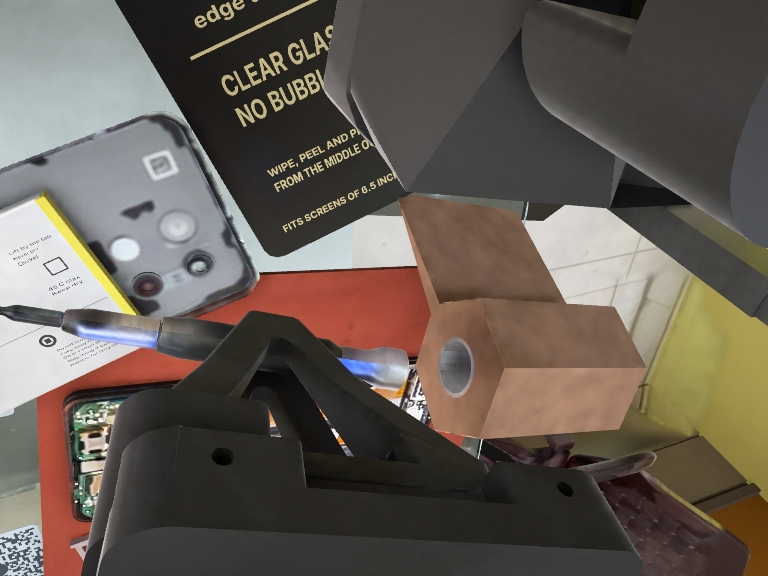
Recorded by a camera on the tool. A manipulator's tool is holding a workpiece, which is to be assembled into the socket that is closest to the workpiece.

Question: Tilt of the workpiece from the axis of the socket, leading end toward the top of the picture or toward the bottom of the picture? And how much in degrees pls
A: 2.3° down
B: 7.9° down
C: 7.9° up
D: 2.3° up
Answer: B
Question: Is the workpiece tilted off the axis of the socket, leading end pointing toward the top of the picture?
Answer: no
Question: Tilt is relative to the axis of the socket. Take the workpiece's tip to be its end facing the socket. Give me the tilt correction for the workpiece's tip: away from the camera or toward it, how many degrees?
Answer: Away from the camera, 7.2°
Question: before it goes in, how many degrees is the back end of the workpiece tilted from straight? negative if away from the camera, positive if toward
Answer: -7.2°
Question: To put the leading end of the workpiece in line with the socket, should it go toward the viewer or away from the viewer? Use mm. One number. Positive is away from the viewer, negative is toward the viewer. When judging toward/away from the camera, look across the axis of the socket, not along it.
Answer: +2.1
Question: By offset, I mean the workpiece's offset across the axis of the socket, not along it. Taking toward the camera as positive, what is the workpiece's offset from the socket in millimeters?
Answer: 2.1 mm
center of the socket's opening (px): (455, 367)
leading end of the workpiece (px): (400, 370)
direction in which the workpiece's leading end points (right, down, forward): [0.92, 0.18, 0.35]
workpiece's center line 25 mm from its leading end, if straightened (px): (321, 370)
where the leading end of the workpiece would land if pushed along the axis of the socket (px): (459, 369)
